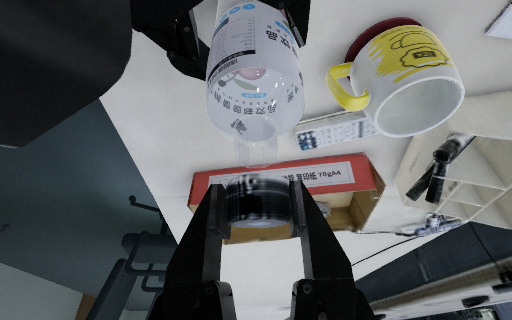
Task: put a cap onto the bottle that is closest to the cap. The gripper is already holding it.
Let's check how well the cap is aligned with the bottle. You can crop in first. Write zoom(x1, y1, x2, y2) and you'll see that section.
zoom(190, 120, 340, 270)
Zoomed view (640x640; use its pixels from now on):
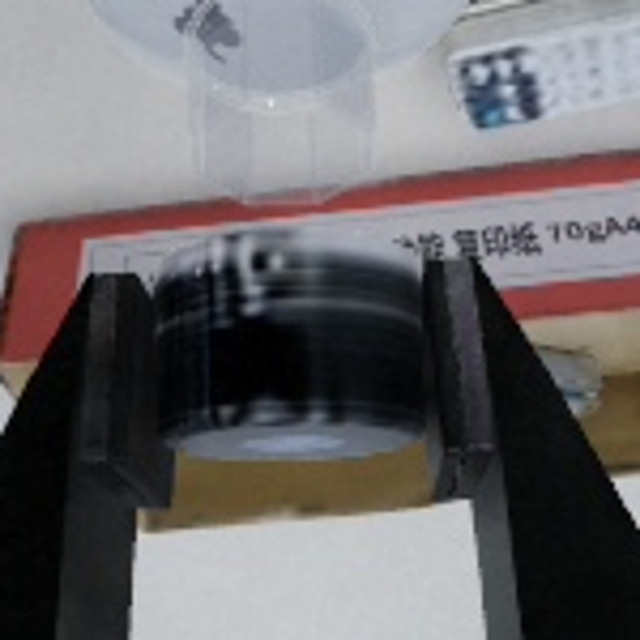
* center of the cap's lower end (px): [287, 270]
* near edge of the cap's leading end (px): [285, 226]
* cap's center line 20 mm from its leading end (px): [291, 441]
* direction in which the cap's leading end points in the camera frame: [-0.02, -0.93, 0.38]
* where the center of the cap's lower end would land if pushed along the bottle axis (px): [283, 137]
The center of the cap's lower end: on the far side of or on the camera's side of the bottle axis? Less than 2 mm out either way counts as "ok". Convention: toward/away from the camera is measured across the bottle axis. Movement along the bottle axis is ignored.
camera's side
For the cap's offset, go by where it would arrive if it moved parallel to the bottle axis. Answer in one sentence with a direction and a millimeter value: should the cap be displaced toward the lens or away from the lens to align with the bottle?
It should be displaced 4 mm away from the lens.
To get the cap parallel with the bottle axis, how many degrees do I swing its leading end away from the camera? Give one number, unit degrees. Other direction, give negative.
14
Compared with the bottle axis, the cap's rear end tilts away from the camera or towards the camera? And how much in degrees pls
away, 14 deg
